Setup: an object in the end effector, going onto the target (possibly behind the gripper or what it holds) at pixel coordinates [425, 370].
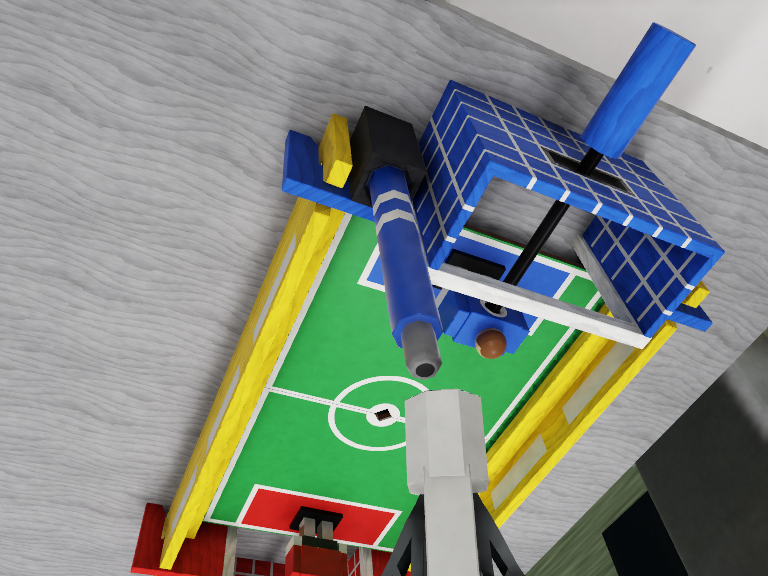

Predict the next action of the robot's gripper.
Tilt the object's back end 8 degrees right and 20 degrees closer to the camera, pivoting on its leading end. Shift the object 2.4 mm left and 1.5 mm farther from the camera. Then push it straight on.

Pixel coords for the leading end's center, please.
[442, 403]

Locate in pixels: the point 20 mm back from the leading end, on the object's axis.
[448, 498]

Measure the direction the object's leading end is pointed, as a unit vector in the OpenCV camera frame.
[-0.01, -0.85, 0.52]

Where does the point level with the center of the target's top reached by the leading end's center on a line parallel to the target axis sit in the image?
[434, 363]

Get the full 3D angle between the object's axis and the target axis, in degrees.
22
